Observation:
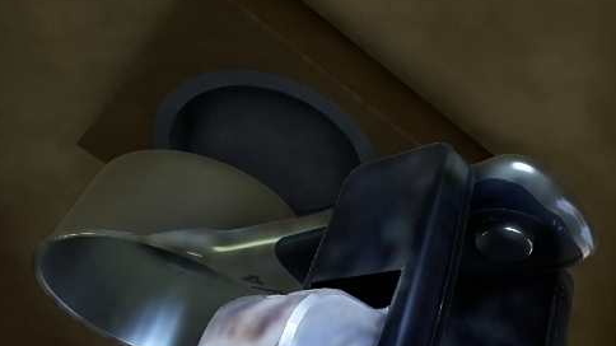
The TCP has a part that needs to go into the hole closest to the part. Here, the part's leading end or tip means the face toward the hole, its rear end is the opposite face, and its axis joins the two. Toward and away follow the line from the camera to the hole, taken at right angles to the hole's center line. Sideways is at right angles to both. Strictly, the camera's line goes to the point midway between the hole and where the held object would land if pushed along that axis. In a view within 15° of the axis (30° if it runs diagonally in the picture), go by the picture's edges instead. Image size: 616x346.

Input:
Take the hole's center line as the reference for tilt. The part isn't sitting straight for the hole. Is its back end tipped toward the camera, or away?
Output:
Away
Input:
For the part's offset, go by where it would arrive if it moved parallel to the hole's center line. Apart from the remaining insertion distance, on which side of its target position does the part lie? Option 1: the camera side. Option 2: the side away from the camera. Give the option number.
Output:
1
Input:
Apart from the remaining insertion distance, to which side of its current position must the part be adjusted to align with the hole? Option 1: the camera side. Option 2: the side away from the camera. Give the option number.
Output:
2
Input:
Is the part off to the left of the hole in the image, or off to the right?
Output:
It's off to the left.
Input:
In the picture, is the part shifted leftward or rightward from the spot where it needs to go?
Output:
It's shifted leftward.
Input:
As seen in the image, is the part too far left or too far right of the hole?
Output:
Too far left
